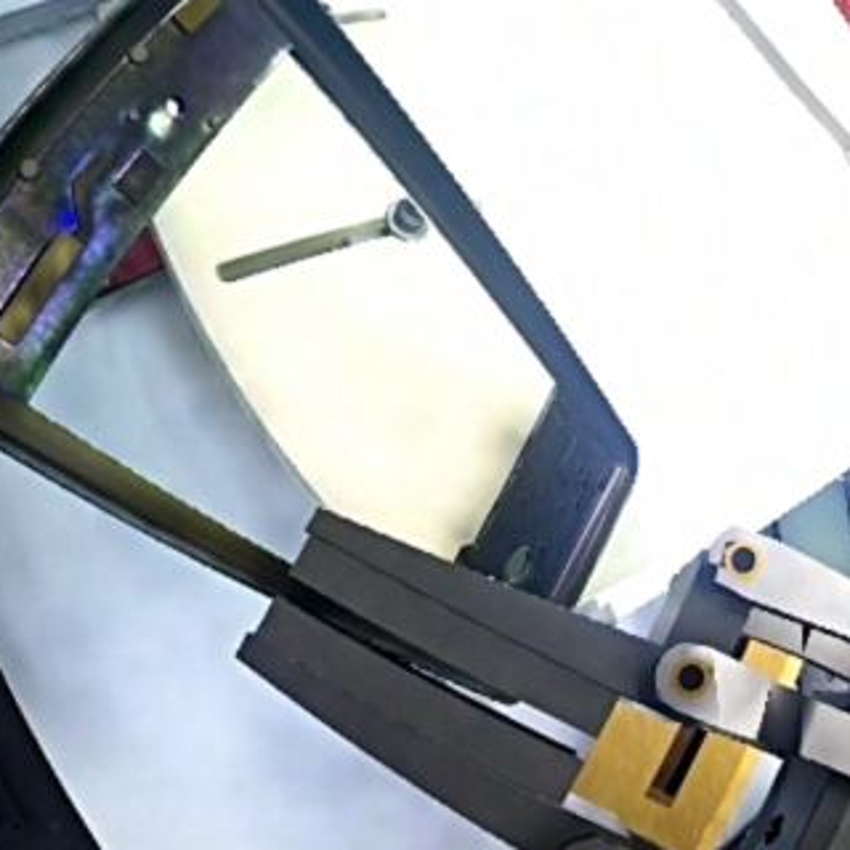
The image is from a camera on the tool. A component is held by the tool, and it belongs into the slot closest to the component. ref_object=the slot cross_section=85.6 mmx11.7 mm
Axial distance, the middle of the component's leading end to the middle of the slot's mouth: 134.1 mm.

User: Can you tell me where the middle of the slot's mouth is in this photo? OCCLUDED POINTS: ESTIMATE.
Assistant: (706, 702)
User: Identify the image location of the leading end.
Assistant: (579, 579)
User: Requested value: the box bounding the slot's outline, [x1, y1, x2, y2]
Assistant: [650, 611, 758, 797]
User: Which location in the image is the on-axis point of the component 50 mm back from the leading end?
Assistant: (496, 503)
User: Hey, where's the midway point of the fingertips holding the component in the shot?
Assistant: (311, 599)
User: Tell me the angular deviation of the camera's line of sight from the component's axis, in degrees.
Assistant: 30°
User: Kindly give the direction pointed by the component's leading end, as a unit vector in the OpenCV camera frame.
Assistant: [0.49, 0.46, 0.74]
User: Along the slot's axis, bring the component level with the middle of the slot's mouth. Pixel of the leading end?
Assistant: (696, 698)
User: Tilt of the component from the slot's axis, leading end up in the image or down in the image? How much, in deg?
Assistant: up, 4°
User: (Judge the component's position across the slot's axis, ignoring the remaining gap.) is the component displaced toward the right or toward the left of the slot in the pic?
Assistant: toward the left
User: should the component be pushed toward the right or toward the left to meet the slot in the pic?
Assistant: toward the right
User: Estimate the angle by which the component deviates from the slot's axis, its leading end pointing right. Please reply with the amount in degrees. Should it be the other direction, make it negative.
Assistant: -1
